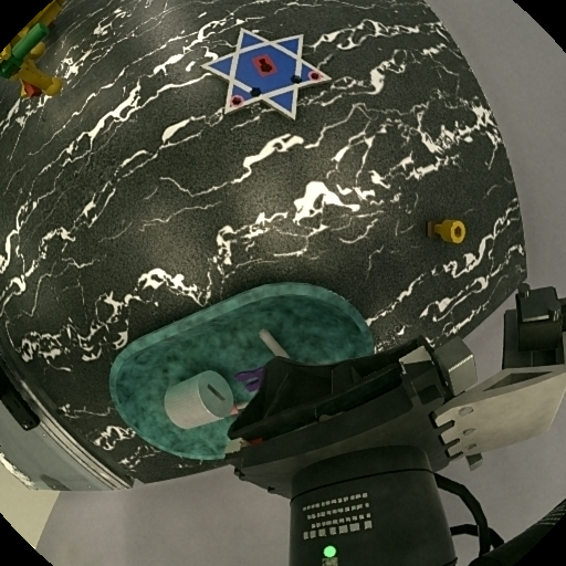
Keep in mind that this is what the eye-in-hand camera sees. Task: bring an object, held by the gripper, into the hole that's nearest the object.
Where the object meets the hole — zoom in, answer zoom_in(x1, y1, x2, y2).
zoom_in(180, 340, 300, 460)
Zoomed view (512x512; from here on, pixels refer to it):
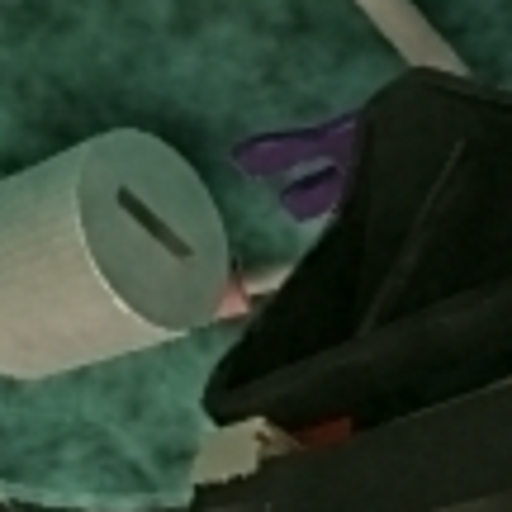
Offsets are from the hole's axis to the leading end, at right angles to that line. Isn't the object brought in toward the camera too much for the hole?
No
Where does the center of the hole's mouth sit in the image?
x=157, y=228
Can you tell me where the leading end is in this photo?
x=264, y=187
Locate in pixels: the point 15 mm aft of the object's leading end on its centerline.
x=329, y=159
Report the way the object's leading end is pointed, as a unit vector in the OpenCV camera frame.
[-0.85, 0.49, 0.21]
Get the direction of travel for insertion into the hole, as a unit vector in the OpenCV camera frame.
[-0.83, 0.50, 0.24]
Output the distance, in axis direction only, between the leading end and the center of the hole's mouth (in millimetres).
22.6 mm
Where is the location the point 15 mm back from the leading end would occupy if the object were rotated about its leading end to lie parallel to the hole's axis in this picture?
x=327, y=160
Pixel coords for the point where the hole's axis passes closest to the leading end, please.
x=245, y=193
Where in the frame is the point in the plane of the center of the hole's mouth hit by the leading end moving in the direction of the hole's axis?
x=178, y=222
